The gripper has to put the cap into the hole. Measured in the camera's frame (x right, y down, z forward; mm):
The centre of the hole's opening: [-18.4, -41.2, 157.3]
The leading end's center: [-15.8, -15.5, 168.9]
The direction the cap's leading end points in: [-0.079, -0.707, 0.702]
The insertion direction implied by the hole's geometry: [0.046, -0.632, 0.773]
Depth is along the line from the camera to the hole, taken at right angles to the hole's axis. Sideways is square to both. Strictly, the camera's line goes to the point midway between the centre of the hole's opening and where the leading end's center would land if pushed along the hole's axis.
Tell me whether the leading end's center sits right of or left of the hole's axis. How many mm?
10.5 mm right
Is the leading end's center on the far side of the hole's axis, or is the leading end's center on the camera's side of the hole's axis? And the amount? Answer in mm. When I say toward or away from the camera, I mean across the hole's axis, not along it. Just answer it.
25.3 mm to the far side
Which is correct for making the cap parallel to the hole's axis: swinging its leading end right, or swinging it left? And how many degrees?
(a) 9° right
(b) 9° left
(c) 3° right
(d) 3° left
a
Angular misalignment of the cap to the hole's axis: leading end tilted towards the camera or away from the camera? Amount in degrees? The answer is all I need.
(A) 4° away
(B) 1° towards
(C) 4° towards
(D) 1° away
C
